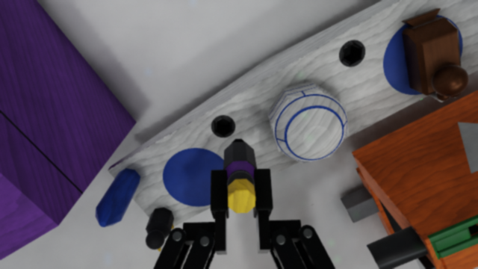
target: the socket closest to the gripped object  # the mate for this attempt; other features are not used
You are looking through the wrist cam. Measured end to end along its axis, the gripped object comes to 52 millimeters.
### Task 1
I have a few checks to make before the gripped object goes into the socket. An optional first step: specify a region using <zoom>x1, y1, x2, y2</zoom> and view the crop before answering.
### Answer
<zoom>180, 100, 280, 200</zoom>
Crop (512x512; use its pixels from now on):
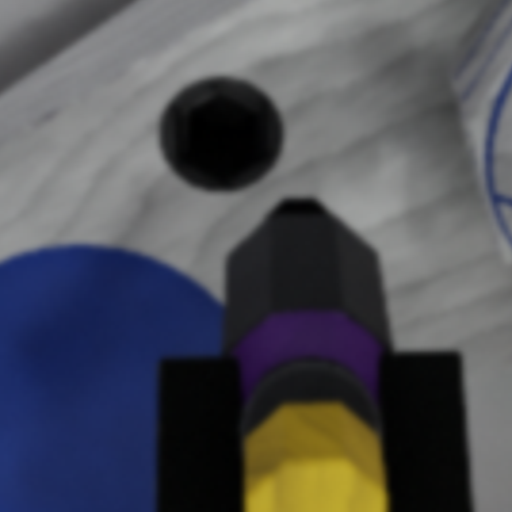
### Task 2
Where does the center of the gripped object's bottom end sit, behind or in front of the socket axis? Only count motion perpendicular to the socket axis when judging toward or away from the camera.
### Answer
behind
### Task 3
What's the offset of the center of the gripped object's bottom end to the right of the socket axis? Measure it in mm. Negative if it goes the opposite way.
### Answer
+8
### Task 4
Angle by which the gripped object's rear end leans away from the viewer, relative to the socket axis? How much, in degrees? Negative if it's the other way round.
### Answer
-0.9
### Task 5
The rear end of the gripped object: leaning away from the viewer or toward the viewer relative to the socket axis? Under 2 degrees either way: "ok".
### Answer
ok
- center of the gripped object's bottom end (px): (299,221)
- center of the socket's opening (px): (221,135)
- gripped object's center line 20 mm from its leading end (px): (304,313)
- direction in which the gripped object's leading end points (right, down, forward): [-0.02, -0.38, 0.92]
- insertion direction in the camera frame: [-0.03, -0.40, 0.92]
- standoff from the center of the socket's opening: 20 mm
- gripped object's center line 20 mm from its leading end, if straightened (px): (305,316)
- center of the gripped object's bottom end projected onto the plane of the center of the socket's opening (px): (293,144)
